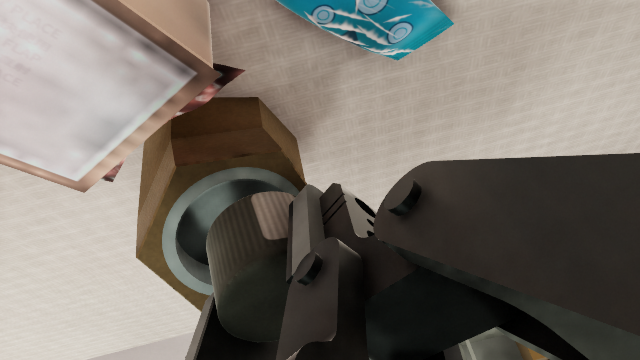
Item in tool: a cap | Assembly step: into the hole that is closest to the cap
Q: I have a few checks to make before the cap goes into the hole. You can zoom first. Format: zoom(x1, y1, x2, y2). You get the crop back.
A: zoom(130, 20, 410, 300)
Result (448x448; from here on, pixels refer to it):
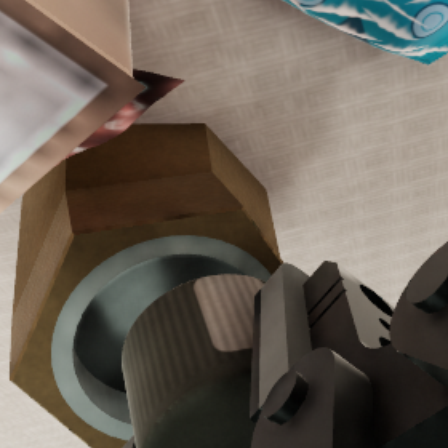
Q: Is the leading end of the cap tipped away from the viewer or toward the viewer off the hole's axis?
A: toward
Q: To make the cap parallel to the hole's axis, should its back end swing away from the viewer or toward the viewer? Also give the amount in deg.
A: 10° toward
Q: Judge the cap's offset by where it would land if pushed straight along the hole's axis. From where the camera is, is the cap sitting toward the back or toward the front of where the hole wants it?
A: front
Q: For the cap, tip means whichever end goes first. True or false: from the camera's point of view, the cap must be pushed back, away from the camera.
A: True
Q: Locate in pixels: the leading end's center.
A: (213, 345)
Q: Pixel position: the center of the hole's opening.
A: (177, 345)
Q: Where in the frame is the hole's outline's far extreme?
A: (209, 416)
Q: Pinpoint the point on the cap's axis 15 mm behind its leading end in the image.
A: (235, 409)
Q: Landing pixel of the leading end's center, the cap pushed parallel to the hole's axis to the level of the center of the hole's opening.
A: (203, 325)
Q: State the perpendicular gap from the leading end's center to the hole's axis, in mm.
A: 5.9
